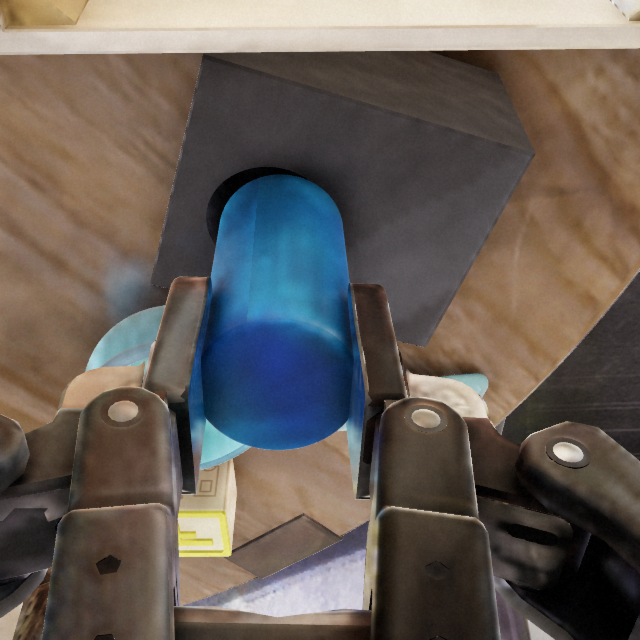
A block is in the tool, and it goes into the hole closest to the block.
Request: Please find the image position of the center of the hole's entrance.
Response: (268, 221)
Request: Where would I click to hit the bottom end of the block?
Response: (281, 230)
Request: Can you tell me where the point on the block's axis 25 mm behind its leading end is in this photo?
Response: (280, 285)
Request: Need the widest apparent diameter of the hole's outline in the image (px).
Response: 124
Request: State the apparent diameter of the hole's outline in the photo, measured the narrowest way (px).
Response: 103
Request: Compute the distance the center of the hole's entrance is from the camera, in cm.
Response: 18.7 cm
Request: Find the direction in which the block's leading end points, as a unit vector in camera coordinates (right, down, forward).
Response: [-0.03, -0.56, 0.83]
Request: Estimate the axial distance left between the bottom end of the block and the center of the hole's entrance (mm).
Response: 3.5
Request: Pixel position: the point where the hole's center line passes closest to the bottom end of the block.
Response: (268, 229)
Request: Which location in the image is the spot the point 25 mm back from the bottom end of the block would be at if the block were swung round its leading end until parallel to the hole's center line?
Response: (279, 297)
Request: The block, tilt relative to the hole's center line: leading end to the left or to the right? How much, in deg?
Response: 0 deg
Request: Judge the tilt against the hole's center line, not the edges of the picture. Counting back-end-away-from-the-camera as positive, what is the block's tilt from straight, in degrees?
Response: -7 degrees
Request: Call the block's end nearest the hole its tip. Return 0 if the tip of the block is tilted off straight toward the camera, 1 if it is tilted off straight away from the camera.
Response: 1
